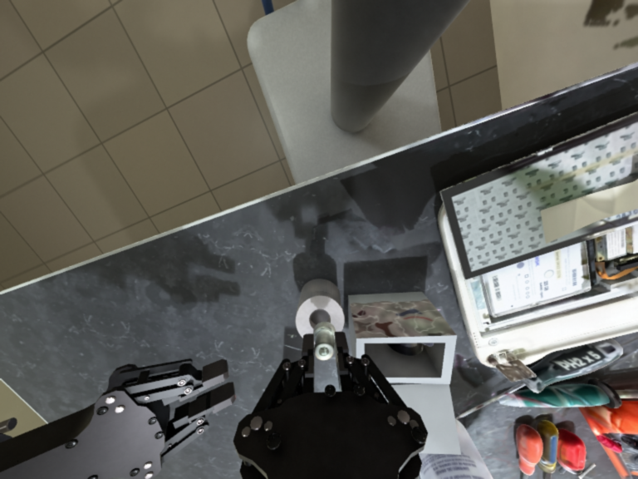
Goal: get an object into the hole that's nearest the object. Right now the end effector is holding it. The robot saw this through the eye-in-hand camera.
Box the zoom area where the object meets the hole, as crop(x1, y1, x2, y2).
crop(280, 280, 380, 380)
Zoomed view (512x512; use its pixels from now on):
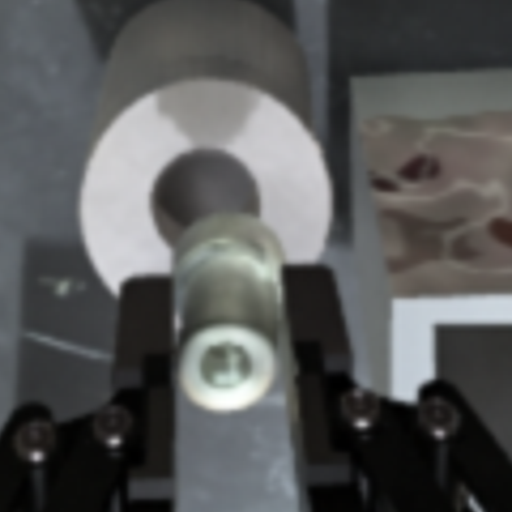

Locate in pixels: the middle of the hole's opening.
(206, 205)

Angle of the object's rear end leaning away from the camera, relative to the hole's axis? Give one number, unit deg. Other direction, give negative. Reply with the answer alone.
13

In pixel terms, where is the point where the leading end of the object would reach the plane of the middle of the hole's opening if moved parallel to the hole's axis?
(221, 218)

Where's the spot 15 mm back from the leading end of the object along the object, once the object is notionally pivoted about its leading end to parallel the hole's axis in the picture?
(235, 302)

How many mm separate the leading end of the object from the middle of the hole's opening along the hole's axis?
20.5 mm

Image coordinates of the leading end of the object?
(228, 262)

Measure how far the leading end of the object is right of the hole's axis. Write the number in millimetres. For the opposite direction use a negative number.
2.5

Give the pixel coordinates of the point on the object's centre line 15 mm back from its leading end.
(235, 322)

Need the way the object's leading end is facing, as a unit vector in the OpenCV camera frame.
[-0.04, -0.21, 0.98]

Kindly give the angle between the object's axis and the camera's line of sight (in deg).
36

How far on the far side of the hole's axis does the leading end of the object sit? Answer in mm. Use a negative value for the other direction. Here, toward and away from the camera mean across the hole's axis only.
3.0

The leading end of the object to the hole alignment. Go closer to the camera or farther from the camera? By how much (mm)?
3.0 mm closer

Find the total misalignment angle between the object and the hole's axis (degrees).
13
